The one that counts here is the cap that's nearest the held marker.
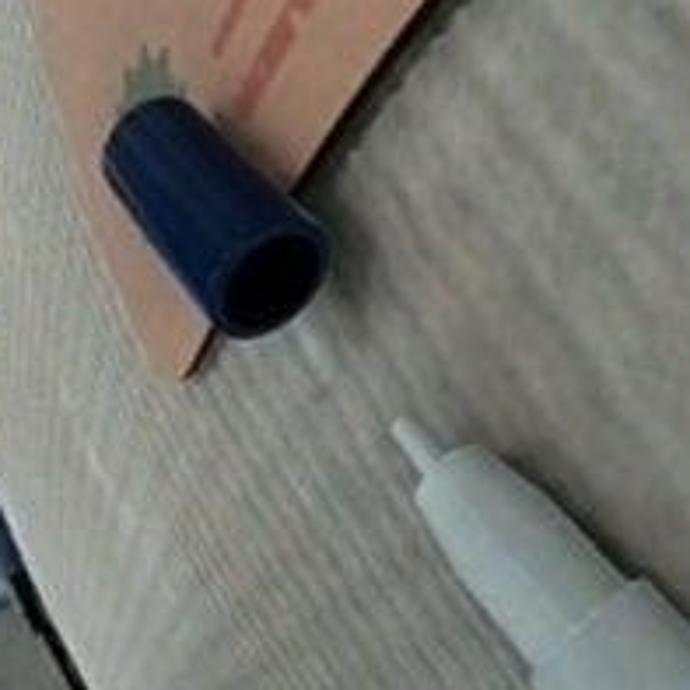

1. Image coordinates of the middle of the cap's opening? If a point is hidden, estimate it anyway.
(272, 282)
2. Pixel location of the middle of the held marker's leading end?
(404, 422)
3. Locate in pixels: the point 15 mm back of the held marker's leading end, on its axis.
(502, 537)
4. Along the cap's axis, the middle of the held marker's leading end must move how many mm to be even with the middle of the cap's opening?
19.4 mm
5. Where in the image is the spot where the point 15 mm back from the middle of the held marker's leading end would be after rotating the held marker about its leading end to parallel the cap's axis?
(508, 530)
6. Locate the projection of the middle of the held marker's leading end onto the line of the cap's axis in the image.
(384, 403)
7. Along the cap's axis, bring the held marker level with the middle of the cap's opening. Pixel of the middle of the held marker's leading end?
(294, 305)
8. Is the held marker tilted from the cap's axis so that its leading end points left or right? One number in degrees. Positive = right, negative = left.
3
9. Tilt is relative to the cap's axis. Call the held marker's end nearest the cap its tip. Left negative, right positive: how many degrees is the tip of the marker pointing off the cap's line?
3°
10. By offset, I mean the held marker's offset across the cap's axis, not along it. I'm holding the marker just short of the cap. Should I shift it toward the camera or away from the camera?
I should shift it toward the camera.
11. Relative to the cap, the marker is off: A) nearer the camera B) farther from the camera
B
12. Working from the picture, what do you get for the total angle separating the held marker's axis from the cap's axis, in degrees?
3
